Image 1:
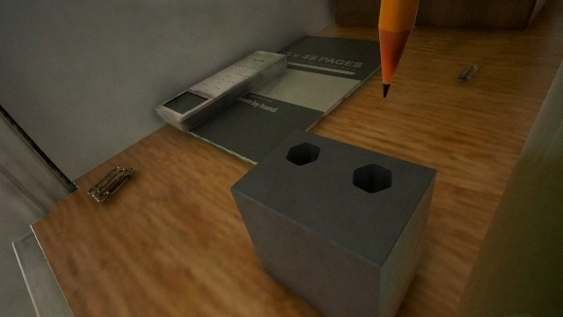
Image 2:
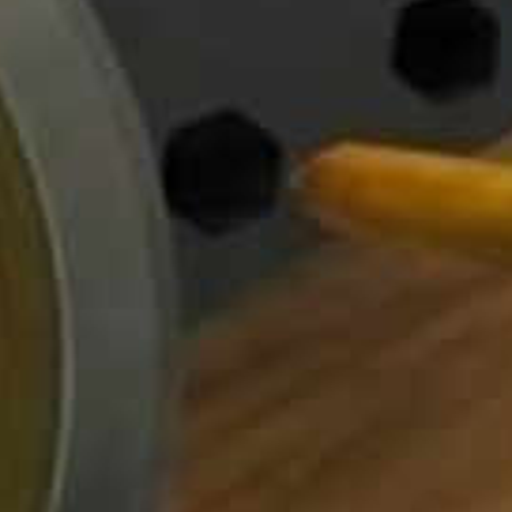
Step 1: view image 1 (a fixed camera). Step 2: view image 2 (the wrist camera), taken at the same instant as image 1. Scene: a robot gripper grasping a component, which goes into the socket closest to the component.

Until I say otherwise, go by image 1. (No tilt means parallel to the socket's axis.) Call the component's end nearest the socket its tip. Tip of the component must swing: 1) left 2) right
2
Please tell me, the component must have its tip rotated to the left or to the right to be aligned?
To the right.
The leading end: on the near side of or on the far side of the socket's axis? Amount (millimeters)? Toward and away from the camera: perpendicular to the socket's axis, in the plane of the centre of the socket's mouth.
Near side, 2.0 mm
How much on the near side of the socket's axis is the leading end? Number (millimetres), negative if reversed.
2.0
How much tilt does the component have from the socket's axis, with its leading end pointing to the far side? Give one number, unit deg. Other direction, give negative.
0.8
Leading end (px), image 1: [384, 97]
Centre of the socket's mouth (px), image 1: [372, 177]
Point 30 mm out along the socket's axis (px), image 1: [372, 92]
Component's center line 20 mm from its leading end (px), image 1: [397, 9]
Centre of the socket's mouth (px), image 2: [222, 173]
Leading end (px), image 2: [288, 177]
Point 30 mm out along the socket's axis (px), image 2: [326, 164]
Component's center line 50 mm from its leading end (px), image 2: [468, 208]
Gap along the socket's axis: 29.4 mm
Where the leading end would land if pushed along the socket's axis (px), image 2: [188, 184]
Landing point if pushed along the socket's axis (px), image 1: [381, 182]
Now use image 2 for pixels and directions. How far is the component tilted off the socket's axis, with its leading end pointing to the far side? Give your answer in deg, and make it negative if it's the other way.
4.1
